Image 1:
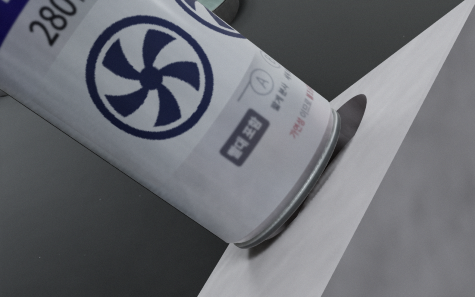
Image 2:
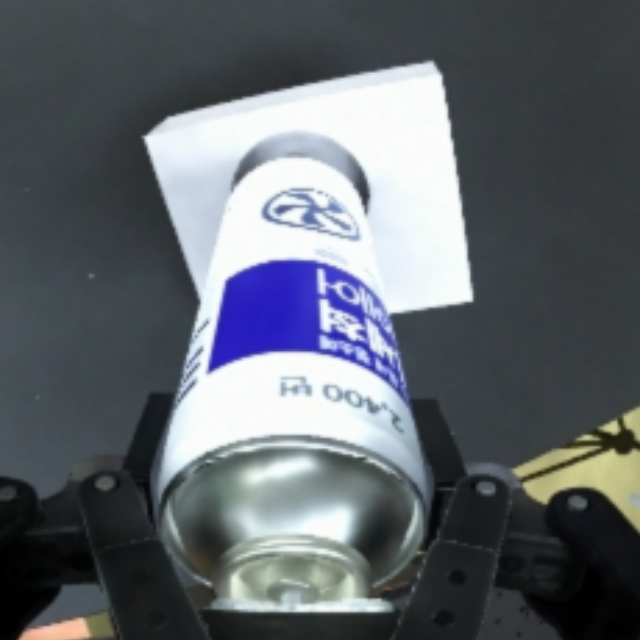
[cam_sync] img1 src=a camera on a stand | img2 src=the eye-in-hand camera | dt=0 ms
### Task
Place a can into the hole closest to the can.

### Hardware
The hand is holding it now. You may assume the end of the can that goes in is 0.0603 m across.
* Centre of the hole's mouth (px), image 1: (311, 166)
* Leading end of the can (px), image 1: (286, 178)
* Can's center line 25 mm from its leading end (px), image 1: (229, 137)
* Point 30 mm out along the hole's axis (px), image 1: (240, 116)
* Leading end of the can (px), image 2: (295, 219)
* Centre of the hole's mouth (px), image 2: (299, 198)
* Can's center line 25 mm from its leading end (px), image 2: (294, 244)
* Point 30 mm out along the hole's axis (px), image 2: (291, 225)
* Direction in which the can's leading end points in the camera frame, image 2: [-0.03, -0.51, 0.86]
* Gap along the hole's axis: 4.5 mm
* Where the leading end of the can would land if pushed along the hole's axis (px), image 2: (296, 215)
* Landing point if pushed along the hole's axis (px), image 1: (296, 185)
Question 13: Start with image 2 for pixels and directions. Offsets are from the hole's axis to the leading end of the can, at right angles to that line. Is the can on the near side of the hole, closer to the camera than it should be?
No
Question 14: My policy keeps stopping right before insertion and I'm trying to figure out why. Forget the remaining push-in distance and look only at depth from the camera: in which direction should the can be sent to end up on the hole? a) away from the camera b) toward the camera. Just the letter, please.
b
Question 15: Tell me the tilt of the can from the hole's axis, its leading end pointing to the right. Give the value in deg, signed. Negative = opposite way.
-6
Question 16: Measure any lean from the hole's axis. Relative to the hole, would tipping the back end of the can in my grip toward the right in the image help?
No
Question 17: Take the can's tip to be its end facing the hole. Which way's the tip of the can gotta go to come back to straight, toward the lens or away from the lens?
Toward
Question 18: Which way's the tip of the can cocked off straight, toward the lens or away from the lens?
Away
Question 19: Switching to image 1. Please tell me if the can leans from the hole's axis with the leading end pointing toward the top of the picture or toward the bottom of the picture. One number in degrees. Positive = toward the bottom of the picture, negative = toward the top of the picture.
+1
